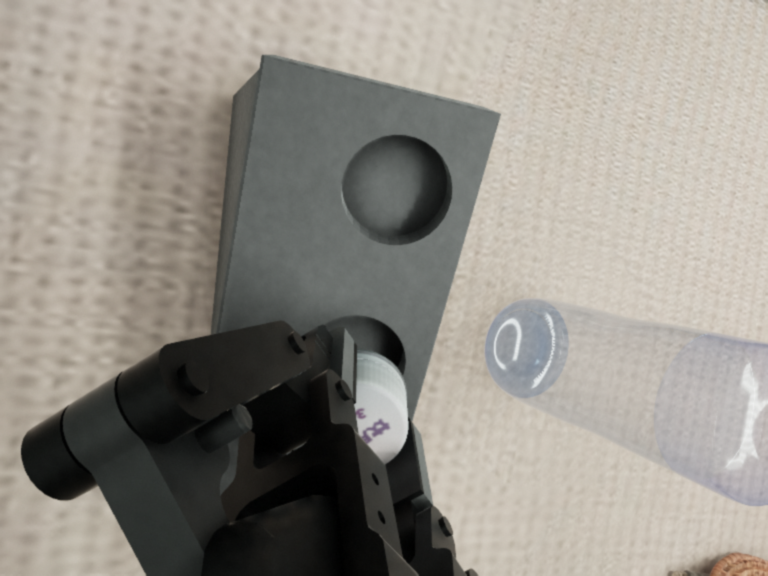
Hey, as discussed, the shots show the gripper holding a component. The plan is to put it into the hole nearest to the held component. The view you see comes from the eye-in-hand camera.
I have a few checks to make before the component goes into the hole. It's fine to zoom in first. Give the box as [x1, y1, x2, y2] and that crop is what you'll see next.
[240, 280, 450, 490]
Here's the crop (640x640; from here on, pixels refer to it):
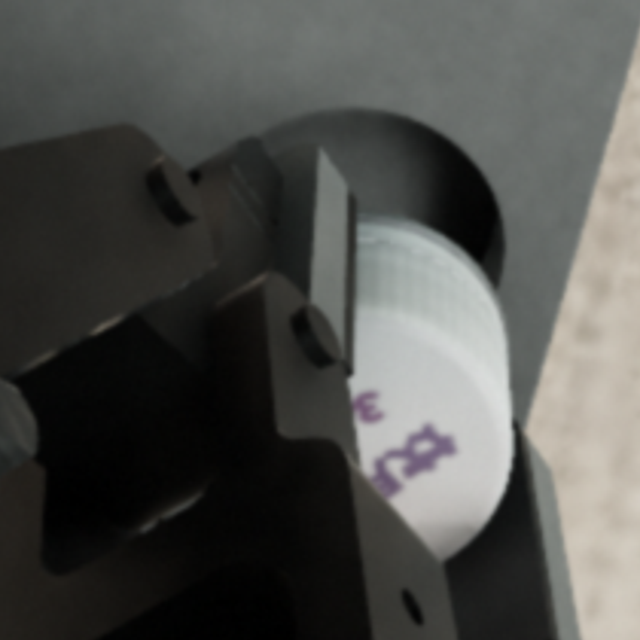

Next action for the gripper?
It's lined up and straight, so push it straight in.
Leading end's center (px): [353, 349]
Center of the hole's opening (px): [350, 251]
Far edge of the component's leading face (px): [355, 481]
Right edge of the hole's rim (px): [505, 247]
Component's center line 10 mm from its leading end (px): [352, 401]
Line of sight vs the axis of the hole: 27°
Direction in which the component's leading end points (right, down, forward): [-0.04, -0.35, 0.94]
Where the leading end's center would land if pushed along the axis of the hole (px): [351, 253]
